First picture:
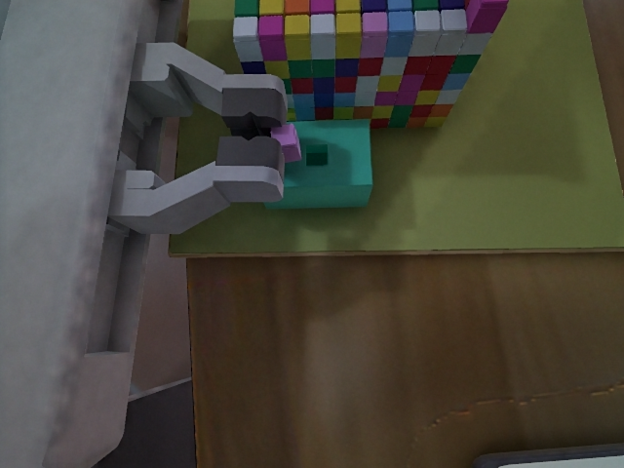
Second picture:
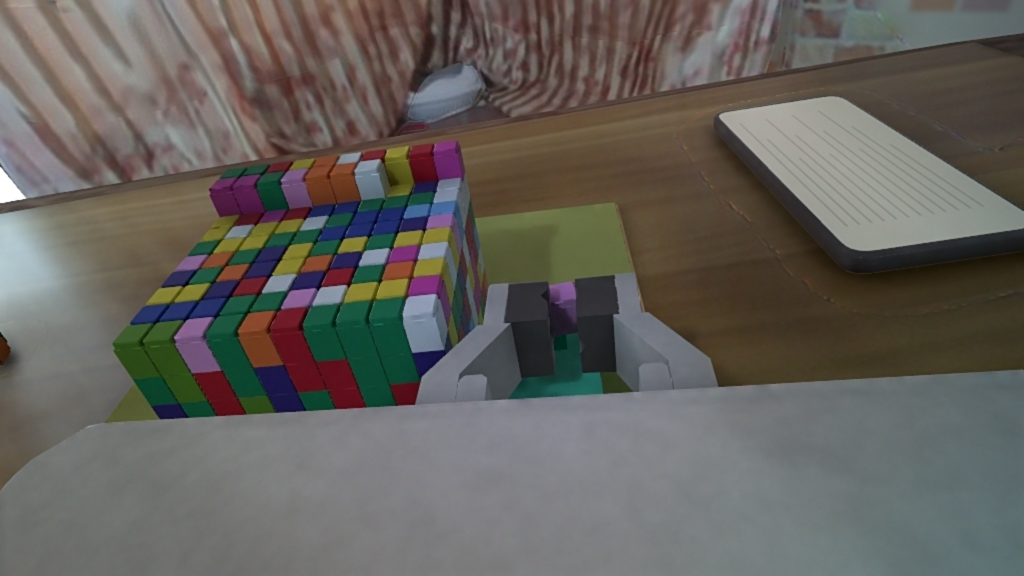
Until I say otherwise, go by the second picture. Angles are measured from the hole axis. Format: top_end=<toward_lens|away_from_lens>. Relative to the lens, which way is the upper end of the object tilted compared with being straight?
top_end=toward_lens
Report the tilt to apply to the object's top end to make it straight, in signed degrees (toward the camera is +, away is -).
-4°
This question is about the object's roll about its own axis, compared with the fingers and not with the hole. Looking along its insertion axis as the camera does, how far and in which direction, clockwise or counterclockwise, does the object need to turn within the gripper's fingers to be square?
It needs to turn 10° clockwise in the fingers.
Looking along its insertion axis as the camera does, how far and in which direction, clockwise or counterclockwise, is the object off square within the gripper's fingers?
It's 10° counterclockwise off square in the fingers.
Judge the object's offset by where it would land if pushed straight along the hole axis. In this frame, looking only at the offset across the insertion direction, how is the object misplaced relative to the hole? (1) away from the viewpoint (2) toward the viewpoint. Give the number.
2
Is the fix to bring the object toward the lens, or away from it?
Away from the lens, 9.0 mm.
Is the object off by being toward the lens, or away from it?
Toward the lens, 9.0 mm.
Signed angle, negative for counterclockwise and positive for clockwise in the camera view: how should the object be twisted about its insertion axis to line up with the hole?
7°
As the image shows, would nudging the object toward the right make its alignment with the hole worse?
Yes
